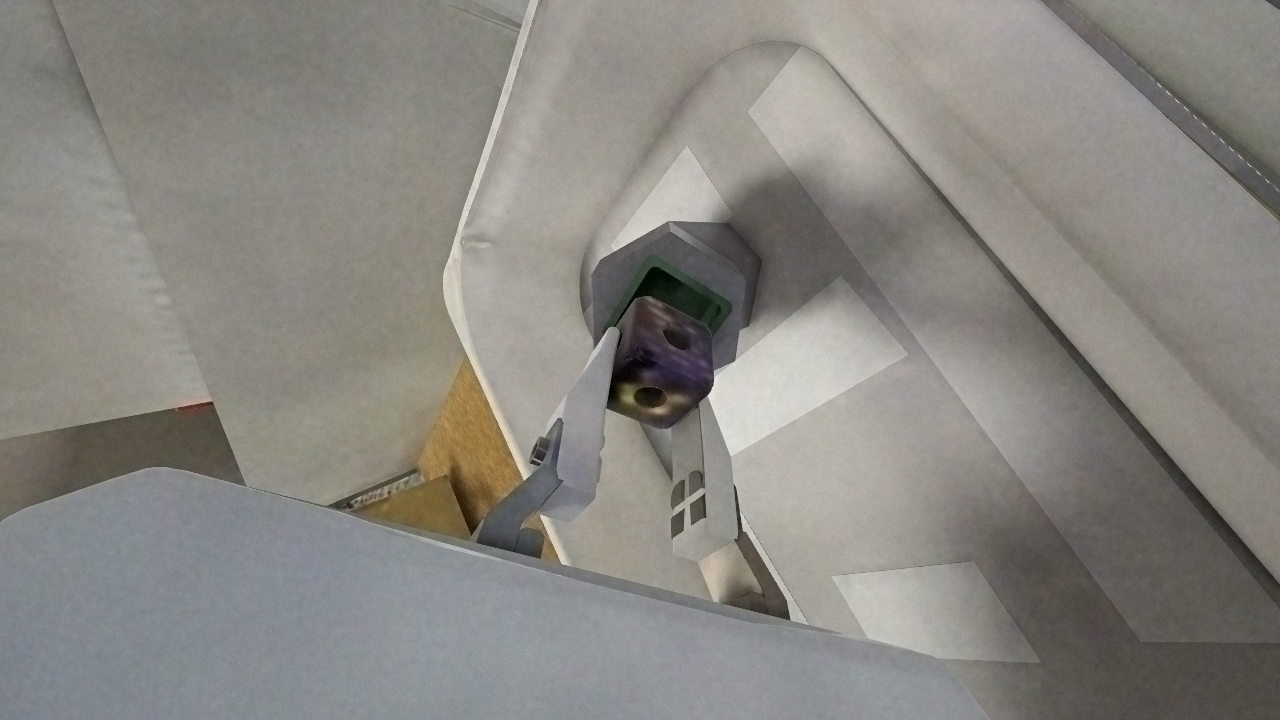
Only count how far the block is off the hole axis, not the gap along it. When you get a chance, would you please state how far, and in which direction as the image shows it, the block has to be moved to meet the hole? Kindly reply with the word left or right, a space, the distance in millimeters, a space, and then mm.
right 4.3 mm

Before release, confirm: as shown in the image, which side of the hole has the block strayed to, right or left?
Left

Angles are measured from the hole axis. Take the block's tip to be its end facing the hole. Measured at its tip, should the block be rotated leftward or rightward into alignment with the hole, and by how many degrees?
Leftward, 3°

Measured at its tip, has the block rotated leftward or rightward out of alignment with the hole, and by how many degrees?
Rightward, 3°

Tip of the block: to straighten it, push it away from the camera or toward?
Away

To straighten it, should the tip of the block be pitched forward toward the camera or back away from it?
The tip should be pitched back away from the camera.
